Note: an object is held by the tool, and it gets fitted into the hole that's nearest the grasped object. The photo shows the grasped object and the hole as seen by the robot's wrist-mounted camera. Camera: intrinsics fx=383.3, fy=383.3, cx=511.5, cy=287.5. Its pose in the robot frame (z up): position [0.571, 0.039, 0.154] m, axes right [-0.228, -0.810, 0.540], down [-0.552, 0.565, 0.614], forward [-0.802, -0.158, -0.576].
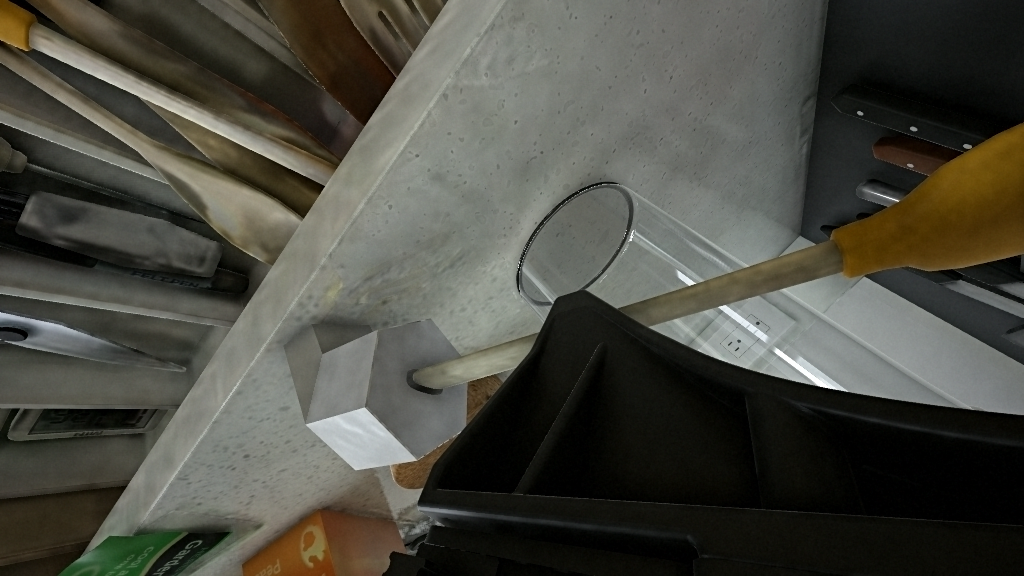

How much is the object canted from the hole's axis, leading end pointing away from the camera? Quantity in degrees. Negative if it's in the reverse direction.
1

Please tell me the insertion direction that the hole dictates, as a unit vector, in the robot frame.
[-0.40, 0.76, -0.52]

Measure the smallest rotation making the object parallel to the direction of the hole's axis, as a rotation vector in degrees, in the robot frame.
[1, 0, -1]
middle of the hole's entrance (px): [425, 382]
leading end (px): [425, 381]
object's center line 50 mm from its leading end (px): [515, 354]
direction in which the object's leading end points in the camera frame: [-0.79, 0.33, 0.52]
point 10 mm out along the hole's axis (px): [441, 377]

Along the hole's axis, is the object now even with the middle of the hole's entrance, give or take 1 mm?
yes
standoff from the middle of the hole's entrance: 0.3 mm
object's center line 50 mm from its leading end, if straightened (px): [516, 353]
